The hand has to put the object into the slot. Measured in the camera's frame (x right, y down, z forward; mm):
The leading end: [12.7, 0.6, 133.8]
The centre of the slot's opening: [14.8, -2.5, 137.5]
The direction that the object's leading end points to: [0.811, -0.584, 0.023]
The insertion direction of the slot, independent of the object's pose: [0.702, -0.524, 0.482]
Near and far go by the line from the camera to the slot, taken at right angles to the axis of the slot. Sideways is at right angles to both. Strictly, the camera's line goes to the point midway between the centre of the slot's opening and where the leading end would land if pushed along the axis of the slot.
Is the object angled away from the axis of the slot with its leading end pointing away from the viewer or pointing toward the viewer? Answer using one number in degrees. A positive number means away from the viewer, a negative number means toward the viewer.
-27.4
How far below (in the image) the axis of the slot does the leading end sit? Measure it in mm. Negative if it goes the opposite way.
1.3
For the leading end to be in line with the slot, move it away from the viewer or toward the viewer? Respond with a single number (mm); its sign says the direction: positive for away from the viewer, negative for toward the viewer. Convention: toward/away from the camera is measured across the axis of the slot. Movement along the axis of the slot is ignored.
1.5
